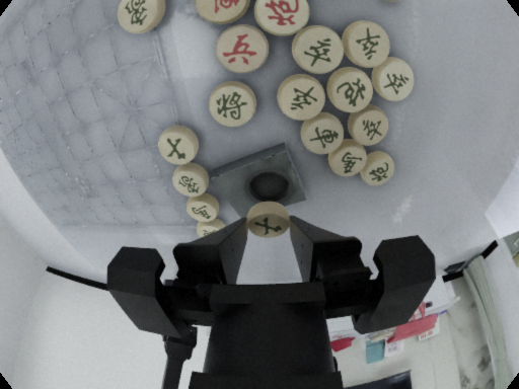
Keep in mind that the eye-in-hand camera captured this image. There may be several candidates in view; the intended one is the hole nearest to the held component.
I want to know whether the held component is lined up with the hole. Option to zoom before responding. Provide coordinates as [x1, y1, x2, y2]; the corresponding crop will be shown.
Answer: [210, 150, 320, 260]
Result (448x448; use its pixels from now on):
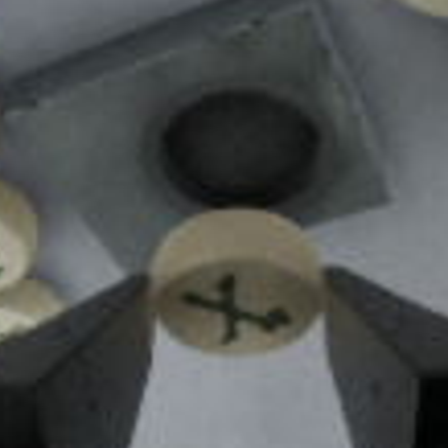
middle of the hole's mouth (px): (240, 155)
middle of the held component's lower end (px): (236, 262)
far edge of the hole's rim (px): (240, 213)
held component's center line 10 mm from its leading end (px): (237, 298)
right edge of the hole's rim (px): (322, 154)
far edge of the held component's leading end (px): (237, 311)
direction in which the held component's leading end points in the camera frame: [0.02, -0.70, 0.72]
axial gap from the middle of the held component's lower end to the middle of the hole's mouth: 0.0286 m
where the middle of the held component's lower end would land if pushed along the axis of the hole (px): (236, 171)
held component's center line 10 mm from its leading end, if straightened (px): (236, 298)
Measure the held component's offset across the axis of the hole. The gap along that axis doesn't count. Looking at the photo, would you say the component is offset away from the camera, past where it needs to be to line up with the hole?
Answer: Yes
